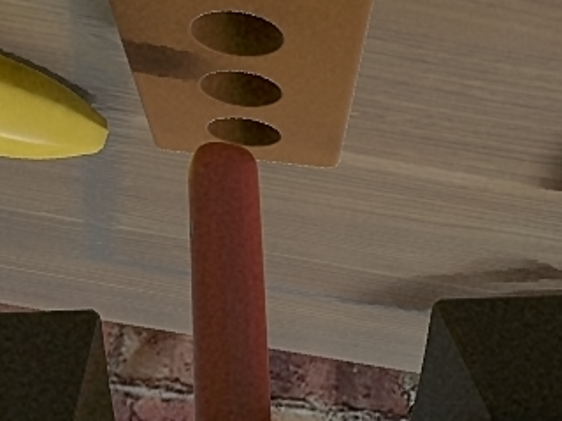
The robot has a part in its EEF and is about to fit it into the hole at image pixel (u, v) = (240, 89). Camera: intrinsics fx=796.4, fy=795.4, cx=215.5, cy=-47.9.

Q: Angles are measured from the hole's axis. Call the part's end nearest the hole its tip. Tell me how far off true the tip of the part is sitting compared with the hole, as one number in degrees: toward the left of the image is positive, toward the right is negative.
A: 5°
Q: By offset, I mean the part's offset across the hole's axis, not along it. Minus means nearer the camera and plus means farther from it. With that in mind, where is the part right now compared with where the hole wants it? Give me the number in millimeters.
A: -10 mm
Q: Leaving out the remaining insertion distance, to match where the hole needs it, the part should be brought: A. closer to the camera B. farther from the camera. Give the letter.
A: B
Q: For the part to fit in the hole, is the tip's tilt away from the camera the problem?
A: Yes
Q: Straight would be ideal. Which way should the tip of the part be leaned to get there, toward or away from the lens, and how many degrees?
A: Toward the lens, 5°
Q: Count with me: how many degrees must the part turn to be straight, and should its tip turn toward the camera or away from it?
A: 5 degrees, toward the camera.
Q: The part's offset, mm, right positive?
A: -2 mm
